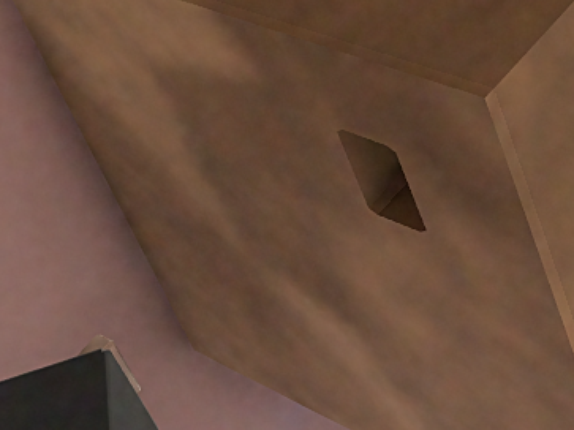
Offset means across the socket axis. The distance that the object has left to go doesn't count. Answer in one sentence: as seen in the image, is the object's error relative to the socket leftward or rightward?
Its error is leftward.
